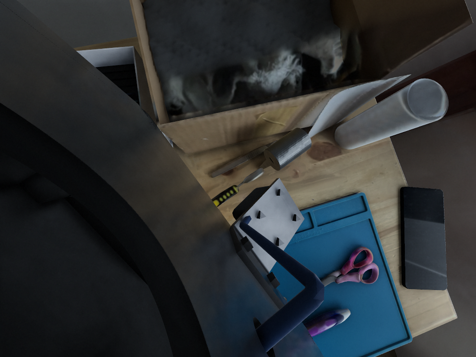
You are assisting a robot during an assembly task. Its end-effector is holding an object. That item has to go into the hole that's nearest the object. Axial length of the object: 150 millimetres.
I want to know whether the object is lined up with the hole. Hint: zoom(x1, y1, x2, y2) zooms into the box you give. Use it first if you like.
zoom(220, 130, 320, 230)
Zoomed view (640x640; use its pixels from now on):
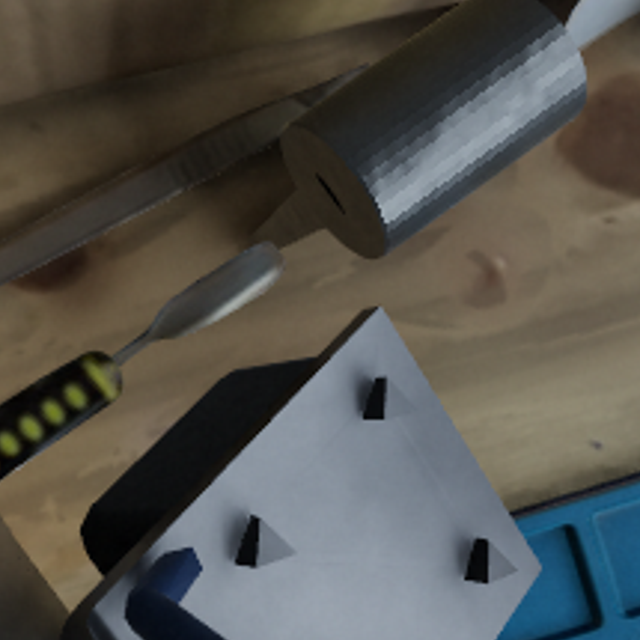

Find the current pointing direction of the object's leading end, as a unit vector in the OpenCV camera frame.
[0.82, -0.57, 0.10]

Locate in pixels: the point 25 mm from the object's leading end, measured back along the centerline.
(164, 333)

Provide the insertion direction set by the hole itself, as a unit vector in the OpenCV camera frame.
[0.81, -0.57, 0.10]

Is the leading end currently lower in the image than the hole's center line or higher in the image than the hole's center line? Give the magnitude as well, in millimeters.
3.2 mm lower

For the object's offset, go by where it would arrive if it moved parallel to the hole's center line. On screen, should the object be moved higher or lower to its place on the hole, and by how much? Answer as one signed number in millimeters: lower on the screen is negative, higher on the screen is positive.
+3.2 mm

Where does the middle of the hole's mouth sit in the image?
(330, 193)

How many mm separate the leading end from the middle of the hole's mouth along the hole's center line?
14.9 mm

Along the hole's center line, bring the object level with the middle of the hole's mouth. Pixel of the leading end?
(347, 203)

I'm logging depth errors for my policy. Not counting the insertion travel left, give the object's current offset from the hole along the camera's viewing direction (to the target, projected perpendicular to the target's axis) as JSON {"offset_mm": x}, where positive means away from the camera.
{"offset_mm": -3.7}

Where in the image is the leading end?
(280, 251)

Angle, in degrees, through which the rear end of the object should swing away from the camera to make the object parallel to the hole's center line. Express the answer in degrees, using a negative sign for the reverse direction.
0

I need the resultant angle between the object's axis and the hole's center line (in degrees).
0
